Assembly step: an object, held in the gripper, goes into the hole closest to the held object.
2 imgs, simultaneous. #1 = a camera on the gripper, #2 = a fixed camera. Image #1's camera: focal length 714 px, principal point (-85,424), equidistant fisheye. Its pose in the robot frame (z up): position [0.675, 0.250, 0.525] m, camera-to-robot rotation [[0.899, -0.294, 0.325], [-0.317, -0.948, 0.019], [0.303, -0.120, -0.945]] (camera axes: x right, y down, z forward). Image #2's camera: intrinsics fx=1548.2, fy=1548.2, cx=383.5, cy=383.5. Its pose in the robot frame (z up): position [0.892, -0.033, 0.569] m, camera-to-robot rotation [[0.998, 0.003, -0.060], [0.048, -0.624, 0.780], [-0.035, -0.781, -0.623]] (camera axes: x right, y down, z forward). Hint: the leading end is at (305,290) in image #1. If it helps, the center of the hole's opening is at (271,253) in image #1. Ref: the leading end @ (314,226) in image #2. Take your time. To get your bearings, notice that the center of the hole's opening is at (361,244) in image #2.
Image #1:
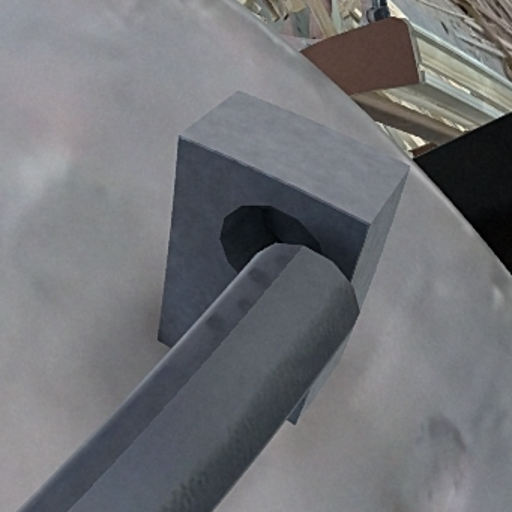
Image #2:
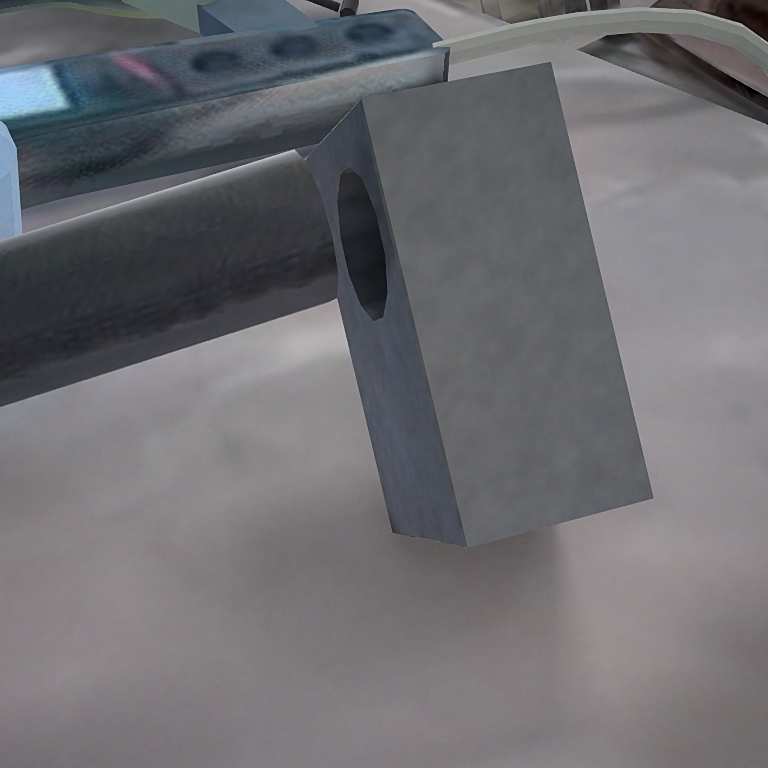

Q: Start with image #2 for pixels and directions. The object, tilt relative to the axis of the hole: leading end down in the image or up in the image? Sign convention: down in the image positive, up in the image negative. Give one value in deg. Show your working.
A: Leading end at (314,226)
50 mm back along its center line: (96,295)
If it were straight, that would be at (90,273)
The difference has a component of 22.2 px down in the image
At about 4.71 px/mm, that's 22.2 / 4.71 = 4.7 mm
Its back end leans asin(4.7 / 50) = 5° that way, so its leading end points up in the image
=> -5

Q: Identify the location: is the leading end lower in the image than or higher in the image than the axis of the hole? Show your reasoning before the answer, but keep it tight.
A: Leading end at (314,226), hole at (361,244)
Gap along the axis ≈ 13.8 mm
Pushed straight in, it lands at (373,213)
Its miss has a component of 27.8 px up in the image
Scale that way ≈ 4.4 px/mm
Offset = 27.8 / 4.4 = 6.3 mm
=> higher

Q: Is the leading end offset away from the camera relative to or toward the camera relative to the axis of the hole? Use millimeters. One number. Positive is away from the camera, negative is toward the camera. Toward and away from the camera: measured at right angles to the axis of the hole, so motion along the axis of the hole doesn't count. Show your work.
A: Image #2: leading end at (314,226), hole at (361,244)
Image #1: leading end at (305,290), hole at (271,253)
Let g be the gap along the axis, d the offset away from image #2's camera, and s the offset downward in image #2
s ≈ -6.3 mm
In image #2 it looks 9.2 mm out along the axis: 0.97 g + 0.23 d = 9.2
In image #1 it looks 15.3 mm across the axis (down is positive): -0.96 d + 0.28 s = 15.3
Solving: g = 13.7 mm, d = -17.8 mm
=> -17.8
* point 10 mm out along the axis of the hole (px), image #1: (258,268)
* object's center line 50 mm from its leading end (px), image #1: (221,396)
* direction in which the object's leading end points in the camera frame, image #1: [0.71, -0.66, 0.23]
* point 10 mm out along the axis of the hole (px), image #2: (320,253)
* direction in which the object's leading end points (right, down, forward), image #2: [0.93, -0.32, 0.21]
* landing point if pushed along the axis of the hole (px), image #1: (322,268)

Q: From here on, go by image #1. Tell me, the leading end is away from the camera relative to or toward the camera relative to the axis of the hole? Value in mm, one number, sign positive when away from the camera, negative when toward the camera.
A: -10.2

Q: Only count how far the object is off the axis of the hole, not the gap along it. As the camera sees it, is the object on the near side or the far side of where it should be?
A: the near side

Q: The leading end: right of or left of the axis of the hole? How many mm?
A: right, 15.8 mm

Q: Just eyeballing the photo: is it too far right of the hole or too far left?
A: It's too far right.

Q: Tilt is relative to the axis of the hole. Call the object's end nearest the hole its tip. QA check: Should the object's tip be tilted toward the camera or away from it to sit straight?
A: The tip should be tilted 5° away from the camera.

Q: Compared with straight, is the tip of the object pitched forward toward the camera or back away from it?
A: The tip is pitched forward toward the camera.
